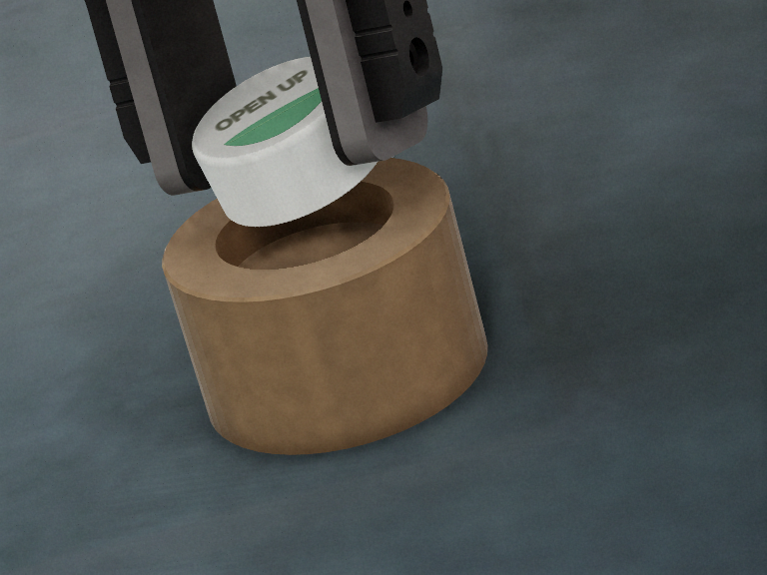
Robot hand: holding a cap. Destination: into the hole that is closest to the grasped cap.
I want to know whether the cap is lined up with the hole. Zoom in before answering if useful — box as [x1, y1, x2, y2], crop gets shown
[100, 0, 480, 380]
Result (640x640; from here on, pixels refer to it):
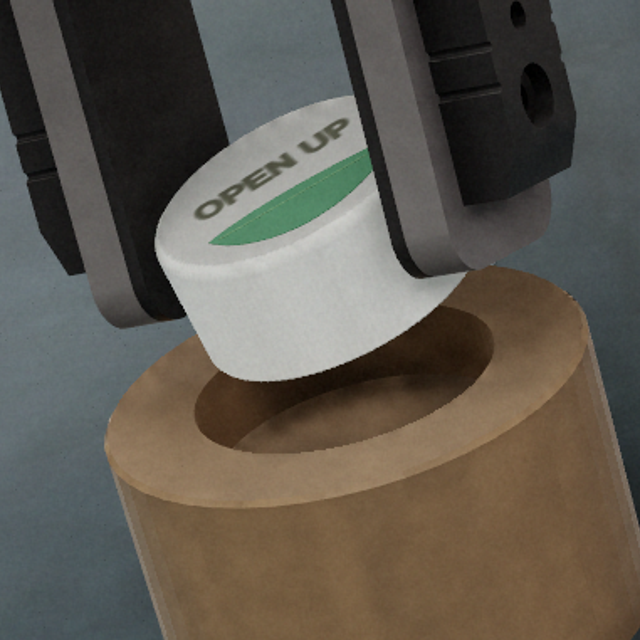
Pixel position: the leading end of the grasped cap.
[345, 287]
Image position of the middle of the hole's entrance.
[343, 376]
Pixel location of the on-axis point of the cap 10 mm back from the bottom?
[302, 209]
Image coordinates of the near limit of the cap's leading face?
[366, 354]
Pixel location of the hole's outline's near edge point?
[361, 441]
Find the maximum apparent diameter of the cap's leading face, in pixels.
303
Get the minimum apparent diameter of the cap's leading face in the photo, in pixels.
134
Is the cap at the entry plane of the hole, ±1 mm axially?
No
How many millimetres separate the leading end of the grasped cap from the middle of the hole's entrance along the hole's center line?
10.4 mm
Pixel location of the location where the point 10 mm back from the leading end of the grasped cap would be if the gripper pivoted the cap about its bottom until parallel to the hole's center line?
[320, 200]
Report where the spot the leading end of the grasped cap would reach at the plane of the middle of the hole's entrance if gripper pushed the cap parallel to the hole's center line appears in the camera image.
[370, 377]
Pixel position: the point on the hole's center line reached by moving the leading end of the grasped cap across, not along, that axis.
[318, 287]
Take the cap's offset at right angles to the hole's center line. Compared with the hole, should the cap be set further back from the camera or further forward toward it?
Further back
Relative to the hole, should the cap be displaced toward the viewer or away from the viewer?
Away from the viewer
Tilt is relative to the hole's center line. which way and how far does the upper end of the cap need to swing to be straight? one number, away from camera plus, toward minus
+3°
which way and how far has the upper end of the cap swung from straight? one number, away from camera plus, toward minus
-3°
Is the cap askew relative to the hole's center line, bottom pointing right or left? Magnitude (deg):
11° right
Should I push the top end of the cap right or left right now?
Right
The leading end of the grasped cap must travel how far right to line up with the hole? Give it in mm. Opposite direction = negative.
-2.6
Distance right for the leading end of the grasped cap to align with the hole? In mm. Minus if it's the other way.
-2.6
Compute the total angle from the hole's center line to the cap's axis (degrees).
12
